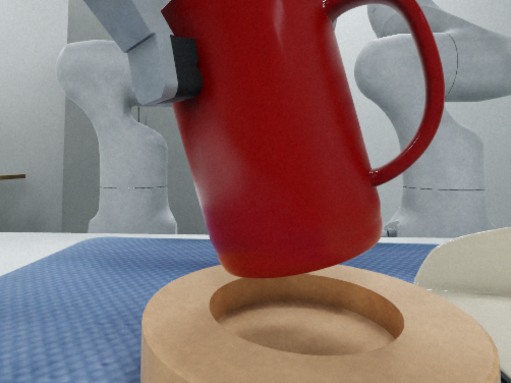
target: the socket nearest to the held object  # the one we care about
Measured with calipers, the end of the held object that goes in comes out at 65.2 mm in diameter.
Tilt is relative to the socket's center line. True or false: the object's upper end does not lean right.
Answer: true
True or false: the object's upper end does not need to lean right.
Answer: false
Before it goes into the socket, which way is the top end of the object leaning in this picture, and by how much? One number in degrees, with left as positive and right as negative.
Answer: 15°
